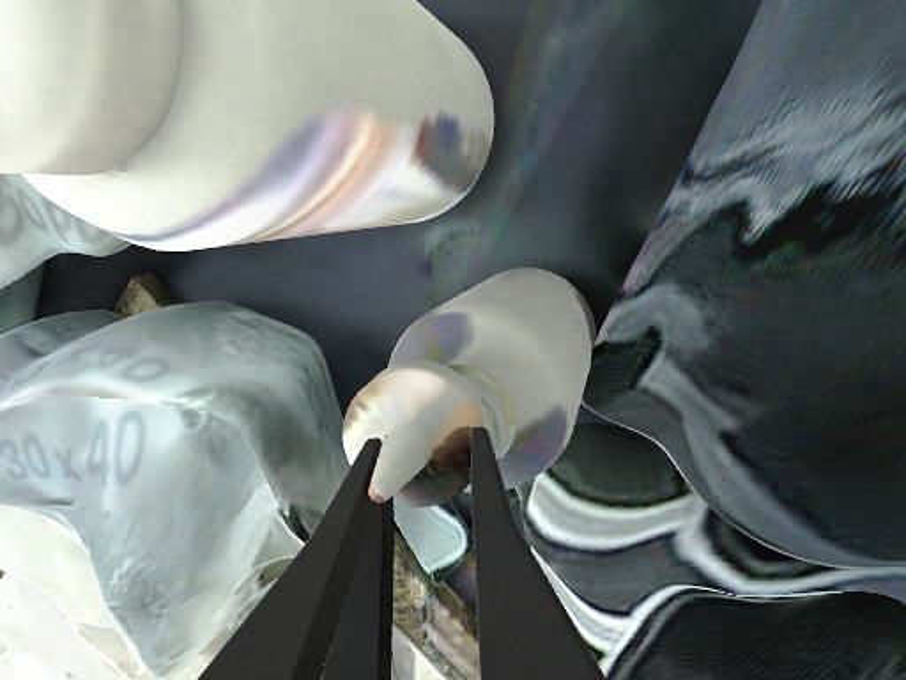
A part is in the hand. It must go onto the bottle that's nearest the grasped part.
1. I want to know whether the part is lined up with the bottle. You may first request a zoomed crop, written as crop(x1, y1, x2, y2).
crop(320, 290, 560, 530)
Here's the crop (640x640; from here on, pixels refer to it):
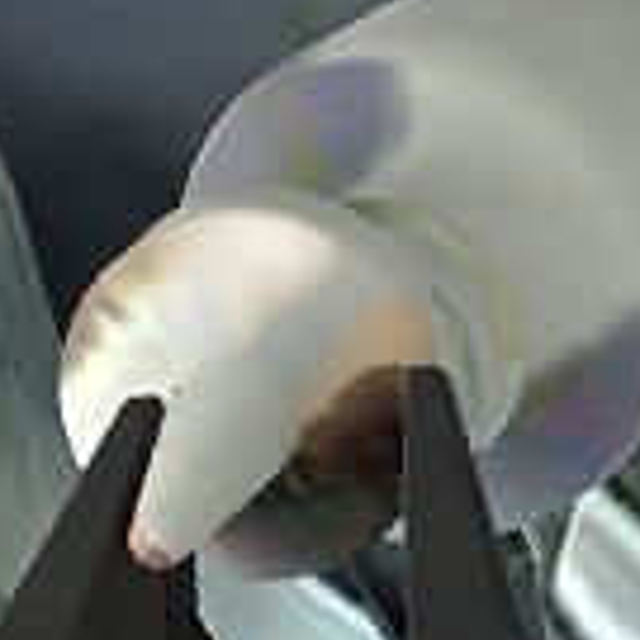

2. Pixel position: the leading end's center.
(273, 357)

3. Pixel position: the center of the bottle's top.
(346, 381)

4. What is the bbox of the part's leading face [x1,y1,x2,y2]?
[103, 184, 450, 522]

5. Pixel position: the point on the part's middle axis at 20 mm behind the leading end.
(225, 434)

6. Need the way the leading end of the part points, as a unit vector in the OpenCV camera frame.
[0.17, -0.21, 0.96]

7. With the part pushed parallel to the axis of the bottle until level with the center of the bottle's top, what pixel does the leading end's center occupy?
(292, 337)

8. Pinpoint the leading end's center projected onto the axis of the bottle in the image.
(330, 403)

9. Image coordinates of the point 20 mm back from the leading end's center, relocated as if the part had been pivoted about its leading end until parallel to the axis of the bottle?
(199, 438)

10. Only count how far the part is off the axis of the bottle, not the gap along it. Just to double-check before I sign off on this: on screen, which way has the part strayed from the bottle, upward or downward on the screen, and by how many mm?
Upward, 4 mm

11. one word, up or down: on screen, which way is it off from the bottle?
up

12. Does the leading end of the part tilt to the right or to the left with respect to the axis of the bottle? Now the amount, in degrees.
7.1° left

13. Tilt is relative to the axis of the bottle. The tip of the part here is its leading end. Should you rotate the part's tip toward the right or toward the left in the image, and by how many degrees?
Toward the right, 7.1°

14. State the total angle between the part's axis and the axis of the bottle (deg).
7.4
